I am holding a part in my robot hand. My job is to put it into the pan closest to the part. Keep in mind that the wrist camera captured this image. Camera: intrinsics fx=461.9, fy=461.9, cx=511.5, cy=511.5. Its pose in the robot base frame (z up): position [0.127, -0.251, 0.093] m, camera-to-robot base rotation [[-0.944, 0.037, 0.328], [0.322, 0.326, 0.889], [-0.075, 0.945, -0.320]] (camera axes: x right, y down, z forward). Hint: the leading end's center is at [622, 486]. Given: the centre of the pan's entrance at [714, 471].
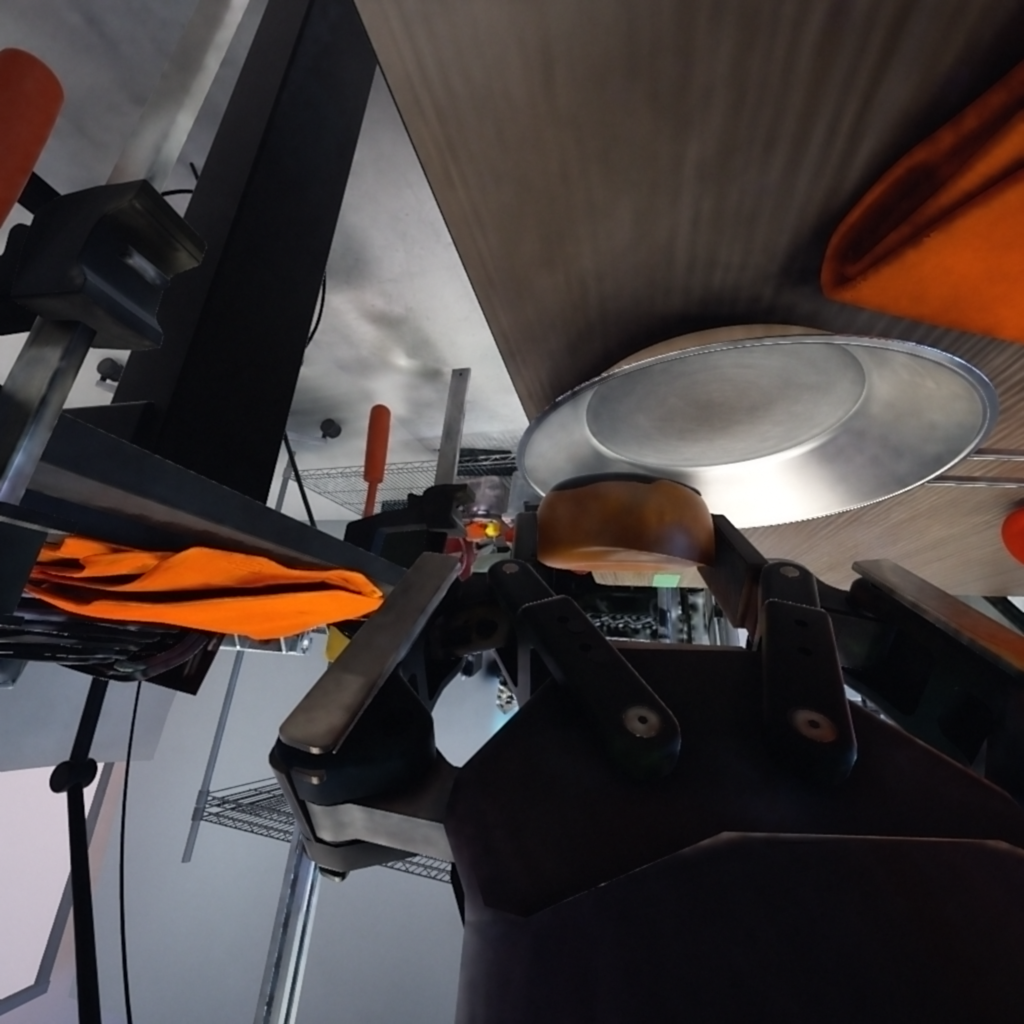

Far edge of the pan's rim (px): [703, 528]
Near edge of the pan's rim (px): [737, 349]
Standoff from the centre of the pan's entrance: 5 mm
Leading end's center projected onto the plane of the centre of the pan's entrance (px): [622, 473]
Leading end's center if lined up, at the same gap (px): [715, 484]
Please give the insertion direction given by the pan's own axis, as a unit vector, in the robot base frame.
[0.00, 0.00, -1.00]
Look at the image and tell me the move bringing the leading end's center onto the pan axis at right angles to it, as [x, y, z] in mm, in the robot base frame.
[-30.7, 2.9, 0.0]
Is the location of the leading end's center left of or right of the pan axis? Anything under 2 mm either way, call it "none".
Left
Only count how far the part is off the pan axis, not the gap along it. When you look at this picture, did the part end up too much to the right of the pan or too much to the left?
left
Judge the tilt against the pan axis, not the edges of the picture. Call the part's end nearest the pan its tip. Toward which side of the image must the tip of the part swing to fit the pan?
Left
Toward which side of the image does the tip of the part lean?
Right
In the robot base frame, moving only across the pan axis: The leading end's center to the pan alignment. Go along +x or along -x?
-x
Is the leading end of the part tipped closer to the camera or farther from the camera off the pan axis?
Closer
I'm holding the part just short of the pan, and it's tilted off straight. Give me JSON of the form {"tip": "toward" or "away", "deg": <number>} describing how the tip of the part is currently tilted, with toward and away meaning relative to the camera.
{"tip": "toward", "deg": 7.4}
